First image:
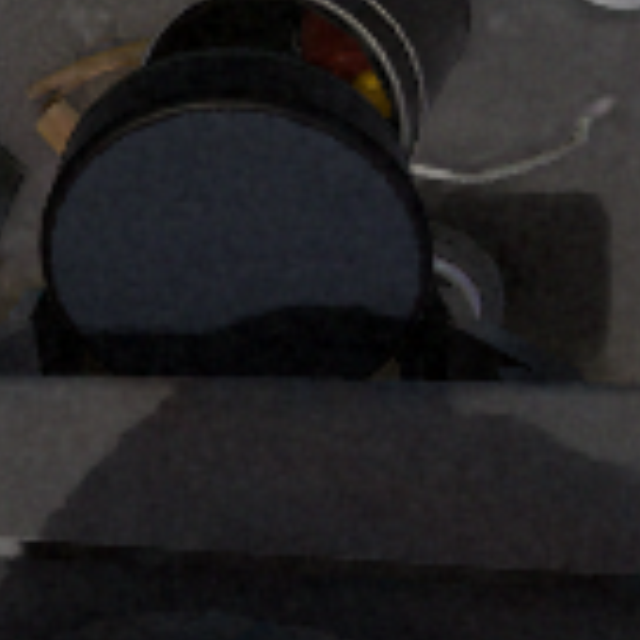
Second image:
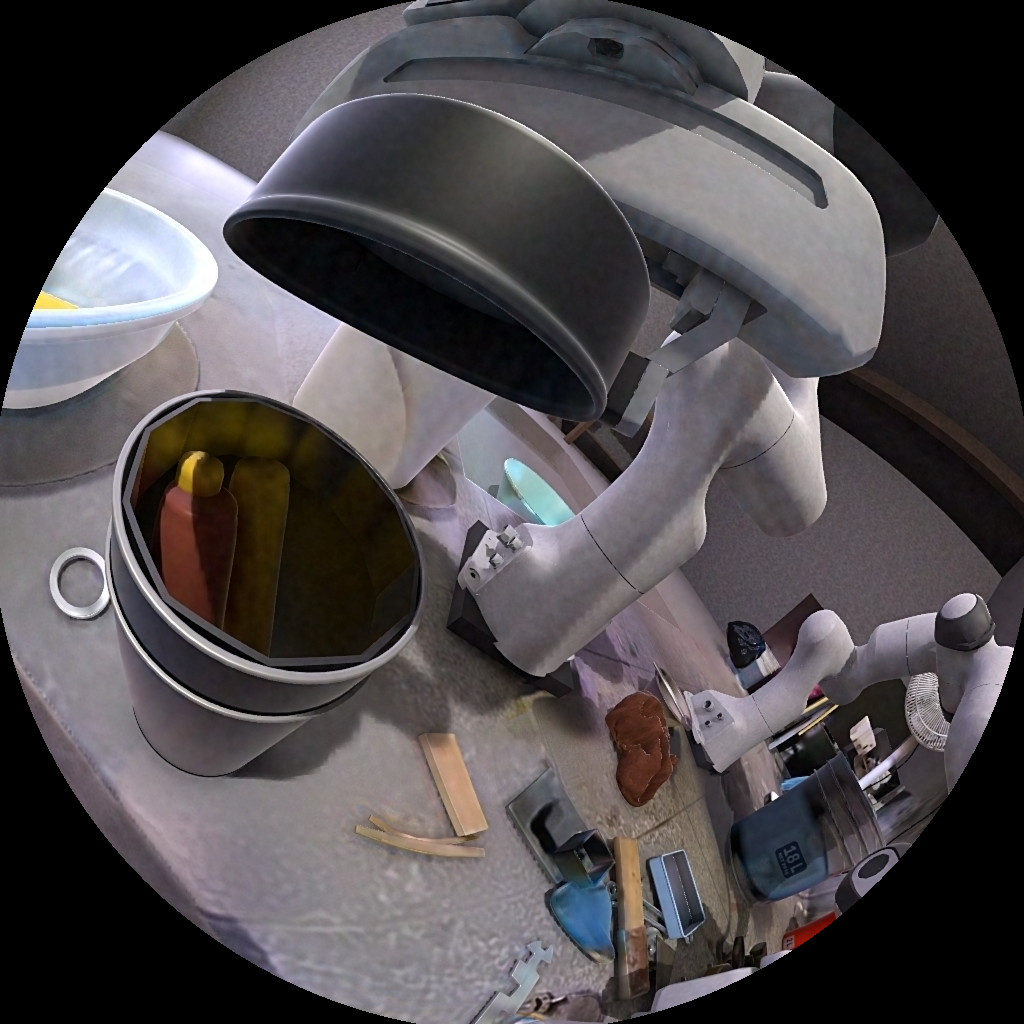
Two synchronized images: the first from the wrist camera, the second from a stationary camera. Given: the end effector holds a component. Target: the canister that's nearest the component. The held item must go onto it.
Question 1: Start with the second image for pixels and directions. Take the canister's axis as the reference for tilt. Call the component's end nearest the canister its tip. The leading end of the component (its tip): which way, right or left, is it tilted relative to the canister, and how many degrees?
Right, 12°

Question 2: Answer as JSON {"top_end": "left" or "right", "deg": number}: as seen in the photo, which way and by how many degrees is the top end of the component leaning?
{"top_end": "left", "deg": 12}

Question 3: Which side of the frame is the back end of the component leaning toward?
Left

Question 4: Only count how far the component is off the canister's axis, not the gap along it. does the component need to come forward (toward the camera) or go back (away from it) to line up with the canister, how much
forward, 11.0 mm

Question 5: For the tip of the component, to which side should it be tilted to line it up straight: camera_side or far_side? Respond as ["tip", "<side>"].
["tip", "far_side"]

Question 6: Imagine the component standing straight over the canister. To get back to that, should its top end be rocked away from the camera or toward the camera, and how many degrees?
Toward the camera, 18 degrees.

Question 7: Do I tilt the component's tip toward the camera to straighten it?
No.
